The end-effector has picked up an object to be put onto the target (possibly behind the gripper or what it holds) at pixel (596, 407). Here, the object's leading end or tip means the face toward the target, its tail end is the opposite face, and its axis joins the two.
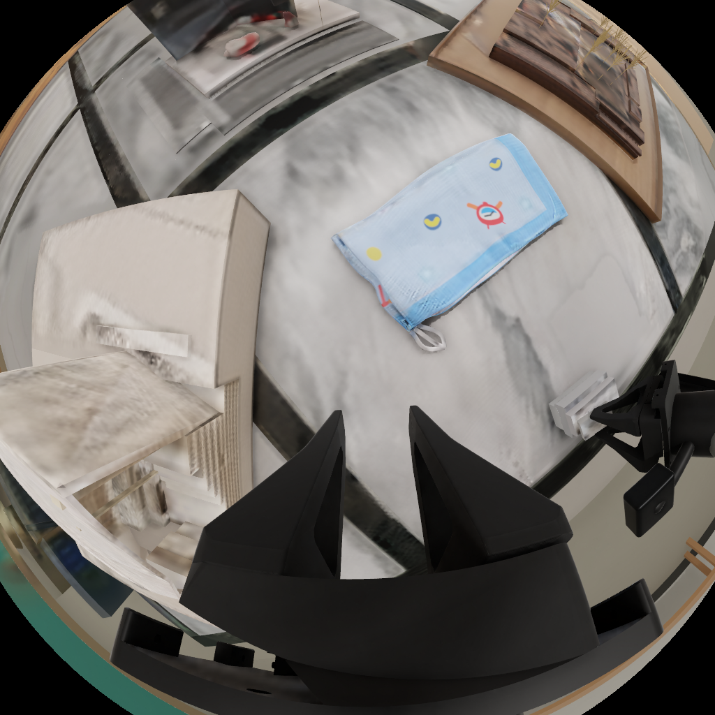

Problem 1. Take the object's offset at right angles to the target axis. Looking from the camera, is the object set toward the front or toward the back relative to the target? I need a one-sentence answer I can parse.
It is set toward the front.
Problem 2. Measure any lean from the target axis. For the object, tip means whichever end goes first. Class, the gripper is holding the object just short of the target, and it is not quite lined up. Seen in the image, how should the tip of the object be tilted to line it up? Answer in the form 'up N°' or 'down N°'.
down 10.7°
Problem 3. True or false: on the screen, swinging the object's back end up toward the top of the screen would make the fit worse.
False
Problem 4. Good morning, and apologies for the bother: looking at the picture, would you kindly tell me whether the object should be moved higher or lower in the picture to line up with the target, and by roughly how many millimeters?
Higher, by 13.8 mm
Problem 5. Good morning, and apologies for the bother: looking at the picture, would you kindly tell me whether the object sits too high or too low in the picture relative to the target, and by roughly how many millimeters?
Too low, by 13.8 mm
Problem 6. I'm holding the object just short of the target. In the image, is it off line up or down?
down
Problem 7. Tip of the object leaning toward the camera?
No
